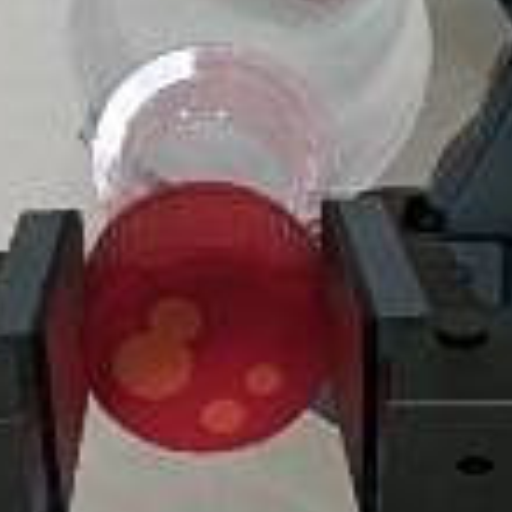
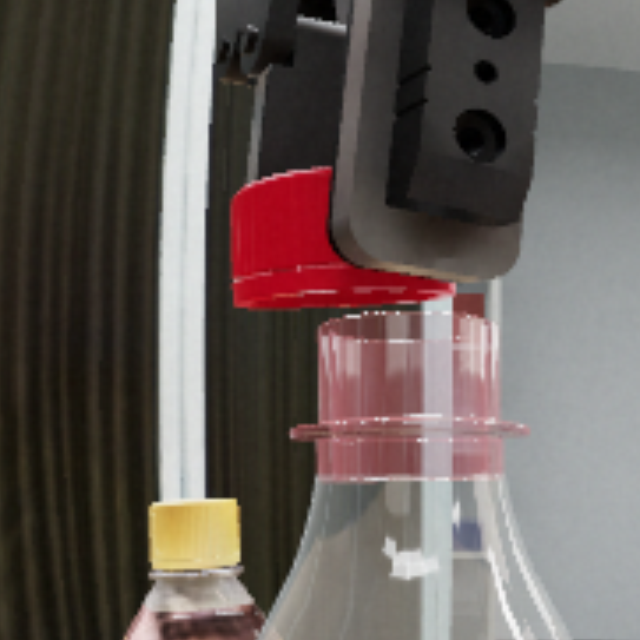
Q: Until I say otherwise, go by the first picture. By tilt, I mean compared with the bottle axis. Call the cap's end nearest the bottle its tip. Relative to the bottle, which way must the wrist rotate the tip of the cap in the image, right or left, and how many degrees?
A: Right, 7 degrees

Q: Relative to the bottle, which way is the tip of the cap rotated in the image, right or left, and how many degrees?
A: Left, 7 degrees

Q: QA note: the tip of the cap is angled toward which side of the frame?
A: Left

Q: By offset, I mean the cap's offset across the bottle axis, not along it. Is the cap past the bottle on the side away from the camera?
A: Yes

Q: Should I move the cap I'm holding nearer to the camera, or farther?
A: I should move it nearer.

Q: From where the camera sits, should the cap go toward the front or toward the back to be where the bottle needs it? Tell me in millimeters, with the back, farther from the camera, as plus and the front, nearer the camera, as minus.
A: -9 mm

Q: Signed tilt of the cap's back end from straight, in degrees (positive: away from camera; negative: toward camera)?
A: +3°

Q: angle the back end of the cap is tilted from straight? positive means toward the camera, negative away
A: -3°

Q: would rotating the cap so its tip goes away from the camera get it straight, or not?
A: yes

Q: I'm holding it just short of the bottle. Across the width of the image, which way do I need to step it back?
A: To the left.
